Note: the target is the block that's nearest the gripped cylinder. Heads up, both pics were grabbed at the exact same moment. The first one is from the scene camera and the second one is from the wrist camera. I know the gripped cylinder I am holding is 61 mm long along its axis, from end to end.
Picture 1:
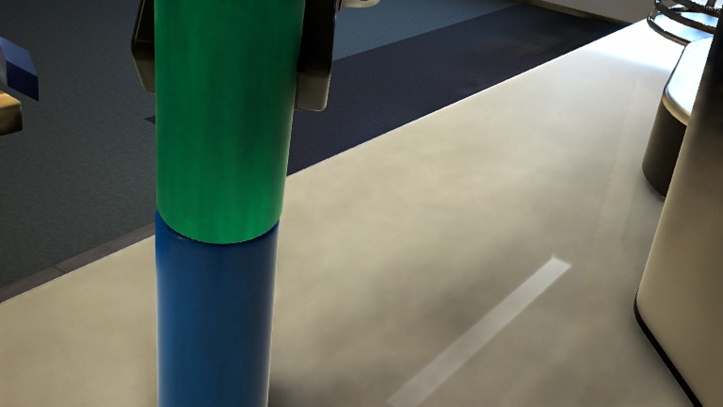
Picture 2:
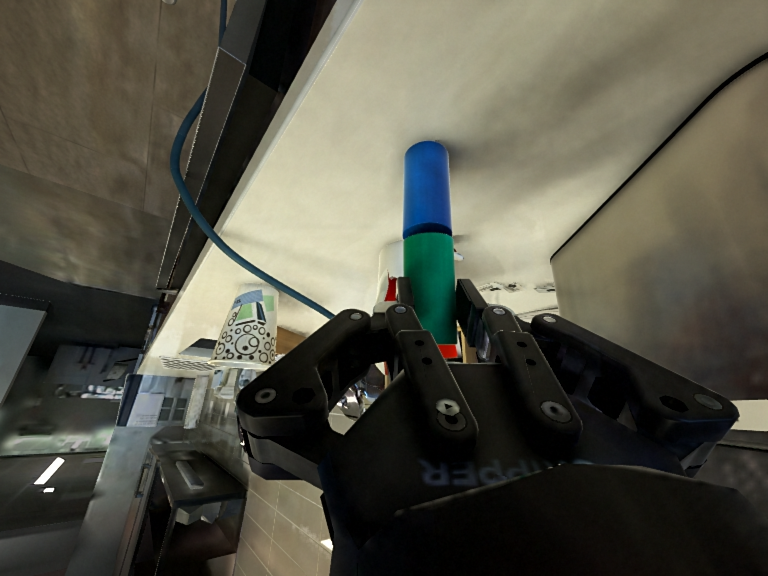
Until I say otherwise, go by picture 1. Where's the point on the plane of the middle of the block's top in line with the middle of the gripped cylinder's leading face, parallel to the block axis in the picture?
(220, 214)
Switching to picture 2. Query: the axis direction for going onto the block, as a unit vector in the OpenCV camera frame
[0.04, -0.93, 0.36]
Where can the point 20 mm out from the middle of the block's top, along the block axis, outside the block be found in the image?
(427, 266)
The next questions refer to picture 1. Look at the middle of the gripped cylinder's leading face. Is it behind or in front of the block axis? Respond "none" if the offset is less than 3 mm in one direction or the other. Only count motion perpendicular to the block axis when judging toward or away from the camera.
none
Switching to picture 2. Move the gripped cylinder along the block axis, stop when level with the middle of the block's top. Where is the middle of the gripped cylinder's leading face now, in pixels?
(427, 236)
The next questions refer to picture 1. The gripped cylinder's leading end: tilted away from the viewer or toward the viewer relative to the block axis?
Away
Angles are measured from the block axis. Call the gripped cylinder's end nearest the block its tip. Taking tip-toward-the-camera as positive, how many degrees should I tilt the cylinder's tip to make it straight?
11 degrees
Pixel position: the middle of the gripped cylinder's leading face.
(220, 203)
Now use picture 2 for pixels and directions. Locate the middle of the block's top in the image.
(427, 236)
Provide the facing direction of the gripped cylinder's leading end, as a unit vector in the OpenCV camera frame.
[0.00, -0.98, 0.18]
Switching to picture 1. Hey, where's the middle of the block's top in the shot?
(218, 213)
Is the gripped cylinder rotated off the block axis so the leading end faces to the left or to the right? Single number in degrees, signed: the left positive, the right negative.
1
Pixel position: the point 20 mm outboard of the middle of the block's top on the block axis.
(220, 136)
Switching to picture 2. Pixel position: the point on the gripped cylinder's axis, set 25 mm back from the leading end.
(428, 282)
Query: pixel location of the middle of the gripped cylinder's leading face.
(427, 241)
